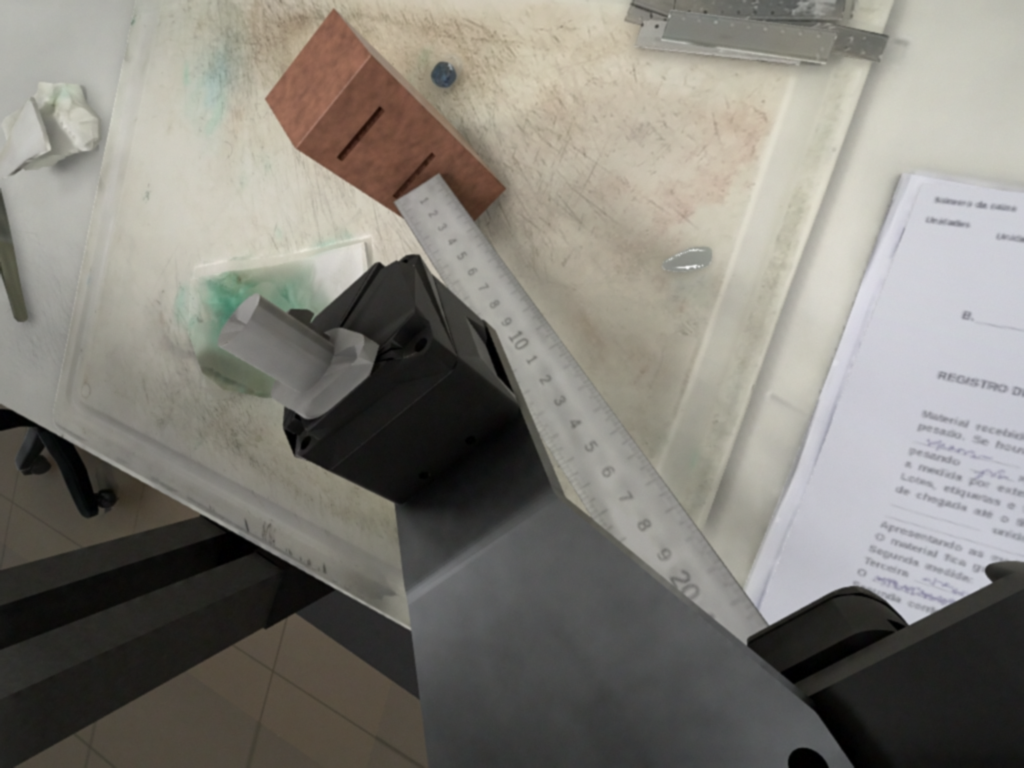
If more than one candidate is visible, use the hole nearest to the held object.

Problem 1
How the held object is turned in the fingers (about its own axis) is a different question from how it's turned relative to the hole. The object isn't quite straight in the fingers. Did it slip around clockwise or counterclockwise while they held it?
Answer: It slipped around clockwise, 15 degrees.
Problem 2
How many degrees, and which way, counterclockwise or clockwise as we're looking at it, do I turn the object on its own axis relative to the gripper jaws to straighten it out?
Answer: 15 degrees counterclockwise
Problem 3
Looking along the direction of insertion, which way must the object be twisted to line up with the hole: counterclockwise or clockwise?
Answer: counterclockwise
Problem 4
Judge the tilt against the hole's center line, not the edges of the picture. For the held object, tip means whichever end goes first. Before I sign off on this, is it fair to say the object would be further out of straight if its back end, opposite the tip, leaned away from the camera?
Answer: No
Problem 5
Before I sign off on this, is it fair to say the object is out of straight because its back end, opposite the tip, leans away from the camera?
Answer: No
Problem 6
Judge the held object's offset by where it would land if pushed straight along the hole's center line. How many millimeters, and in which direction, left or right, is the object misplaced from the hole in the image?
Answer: 2 mm, left
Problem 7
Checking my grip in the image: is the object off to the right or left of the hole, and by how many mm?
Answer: Left, 2 mm
